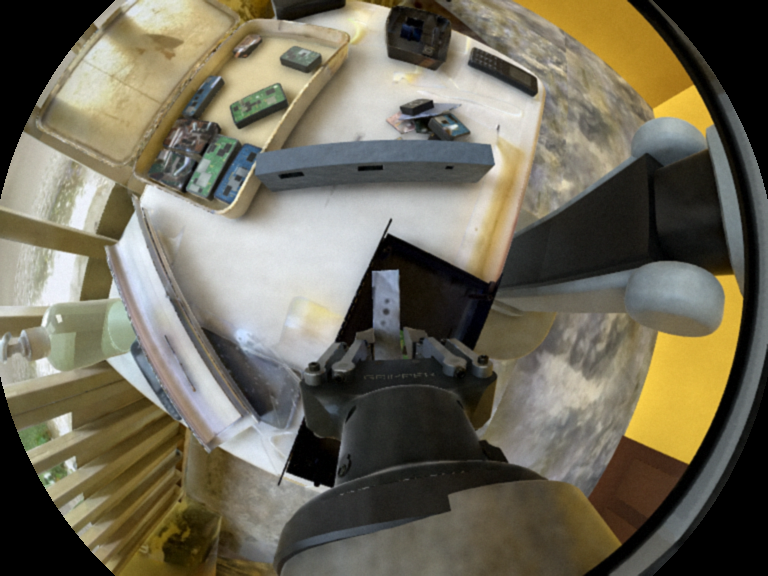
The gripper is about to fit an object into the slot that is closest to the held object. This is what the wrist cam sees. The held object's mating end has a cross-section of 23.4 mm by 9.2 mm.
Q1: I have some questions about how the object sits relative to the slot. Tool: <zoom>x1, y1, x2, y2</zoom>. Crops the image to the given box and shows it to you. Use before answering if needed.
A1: <zoom>250, 120, 520, 390</zoom>
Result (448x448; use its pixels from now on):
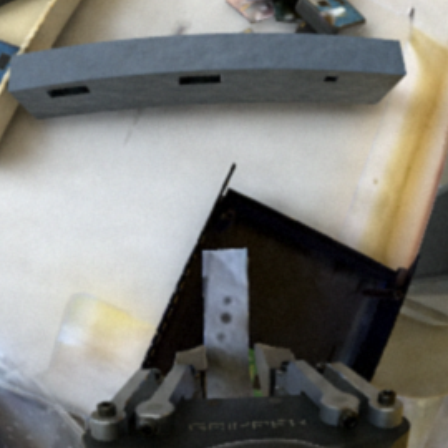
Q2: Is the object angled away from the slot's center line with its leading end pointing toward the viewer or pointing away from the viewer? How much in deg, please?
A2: away, 6 degrees
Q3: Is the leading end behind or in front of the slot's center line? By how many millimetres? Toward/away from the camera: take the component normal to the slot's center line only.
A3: Unclear from this view: probably between 12.0 mm in front and 2.0 mm in front. A closer look or another angle would help.
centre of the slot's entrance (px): [199, 79]
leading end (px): [225, 250]
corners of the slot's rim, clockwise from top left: [177, 77], [221, 75], [221, 83], [178, 85]
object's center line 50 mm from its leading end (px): [229, 346]
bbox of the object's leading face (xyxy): [202, 248, 247, 252]
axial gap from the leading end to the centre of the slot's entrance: 100.1 mm
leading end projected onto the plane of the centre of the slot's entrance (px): [214, 74]
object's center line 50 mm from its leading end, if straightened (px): [230, 345]
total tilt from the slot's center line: 6 degrees
